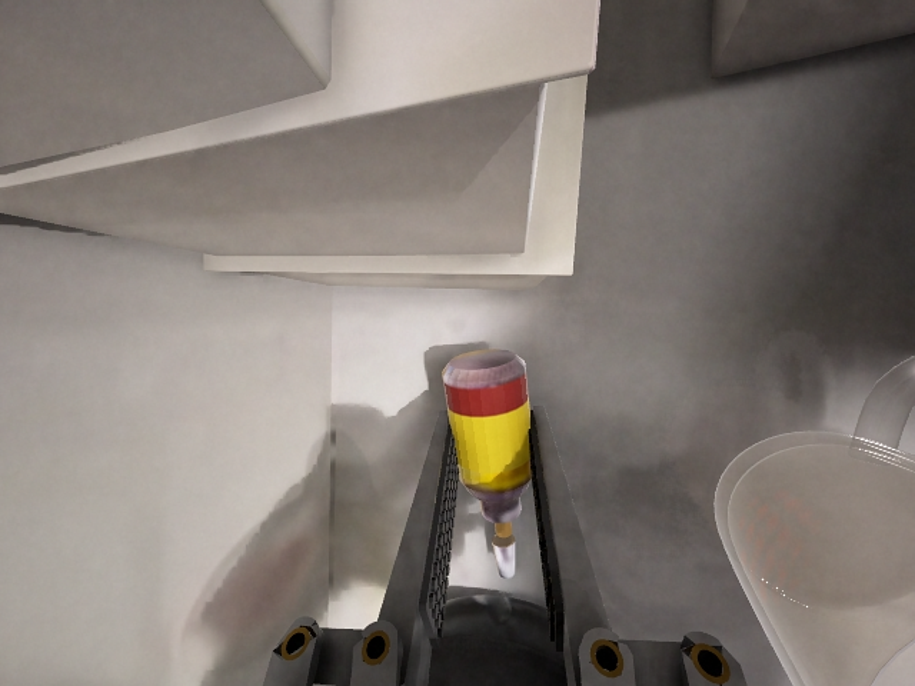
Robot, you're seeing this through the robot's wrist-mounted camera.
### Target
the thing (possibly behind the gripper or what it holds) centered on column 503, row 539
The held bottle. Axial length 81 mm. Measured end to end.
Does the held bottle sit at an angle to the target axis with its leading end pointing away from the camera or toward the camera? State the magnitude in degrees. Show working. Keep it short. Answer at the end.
Leading end at x=504, y=531
50 mm back along its center line: x=491, y=429
If it were straight, that would be at x=492, y=422
The difference has a component of 5.2 px toward the camera
At about 0.84 px/mm, that's 5.2 / 0.84 = 6.2 mm
Its back end leans asin(6.2 / 50) = 7° that way, so its leading end points away from the camera
=> Away, 7°
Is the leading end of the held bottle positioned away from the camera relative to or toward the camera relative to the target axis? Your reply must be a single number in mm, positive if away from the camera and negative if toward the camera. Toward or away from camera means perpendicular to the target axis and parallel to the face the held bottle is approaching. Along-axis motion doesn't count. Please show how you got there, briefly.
Leading end at x=504, y=531, target at x=503, y=539
Gap along the axis ≈ 7.1 mm
Pushed straight in, it lands at x=505, y=546
Its miss has a component of 6.6 px toward the camera
Scale that way ≈ 1.51 px/mm
Offset = 6.6 / 1.51 = 4.4 mm
=> -4.4
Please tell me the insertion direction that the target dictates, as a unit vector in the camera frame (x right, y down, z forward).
[0.11, 0.99, 0.11]
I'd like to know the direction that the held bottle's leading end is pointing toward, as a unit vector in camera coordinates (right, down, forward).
[0.14, 0.96, 0.23]
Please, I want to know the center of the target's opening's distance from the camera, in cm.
18.6 cm
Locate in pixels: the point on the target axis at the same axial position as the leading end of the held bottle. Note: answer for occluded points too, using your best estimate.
x=501, y=525
